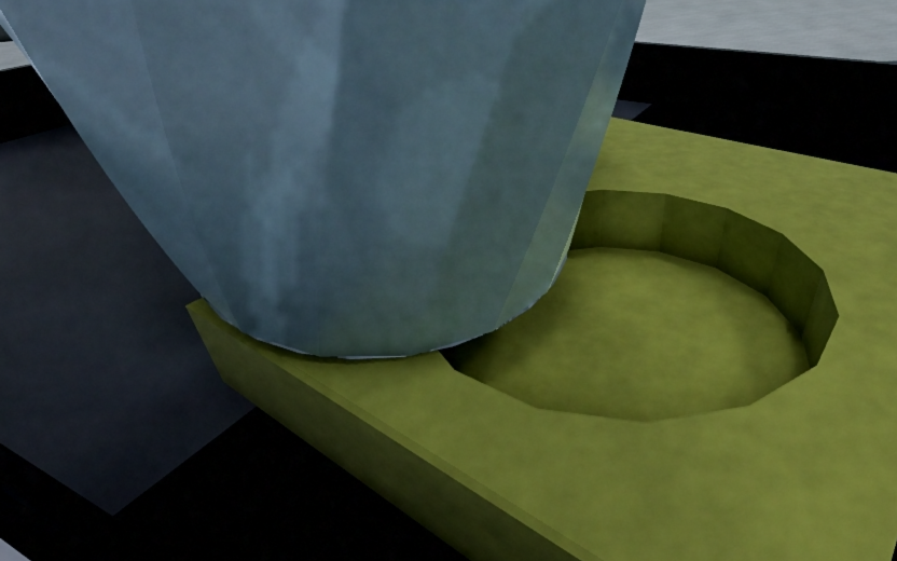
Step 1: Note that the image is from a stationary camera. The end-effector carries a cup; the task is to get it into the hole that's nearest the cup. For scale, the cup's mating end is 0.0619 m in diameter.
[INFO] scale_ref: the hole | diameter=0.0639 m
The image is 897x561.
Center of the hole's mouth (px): (618, 272)
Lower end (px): (390, 225)
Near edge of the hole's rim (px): (673, 420)
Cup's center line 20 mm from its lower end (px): (371, 103)
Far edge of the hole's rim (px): (586, 190)
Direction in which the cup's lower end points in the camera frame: [-0.08, 0.69, 0.72]
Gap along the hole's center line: 5.1 mm
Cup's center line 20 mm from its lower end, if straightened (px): (363, 95)
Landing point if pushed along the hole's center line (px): (396, 253)

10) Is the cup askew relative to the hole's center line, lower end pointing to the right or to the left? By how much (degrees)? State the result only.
4.2 degrees left

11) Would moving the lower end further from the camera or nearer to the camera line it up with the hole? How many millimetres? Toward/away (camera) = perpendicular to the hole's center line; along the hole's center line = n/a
10.9 mm nearer

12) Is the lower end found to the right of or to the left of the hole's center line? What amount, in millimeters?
35.6 mm left

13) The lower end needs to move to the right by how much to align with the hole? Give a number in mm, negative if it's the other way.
35.6

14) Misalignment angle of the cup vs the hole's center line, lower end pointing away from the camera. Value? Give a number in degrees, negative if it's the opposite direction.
8.6

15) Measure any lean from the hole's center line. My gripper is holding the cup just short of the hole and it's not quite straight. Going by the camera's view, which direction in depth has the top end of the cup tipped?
Toward the camera
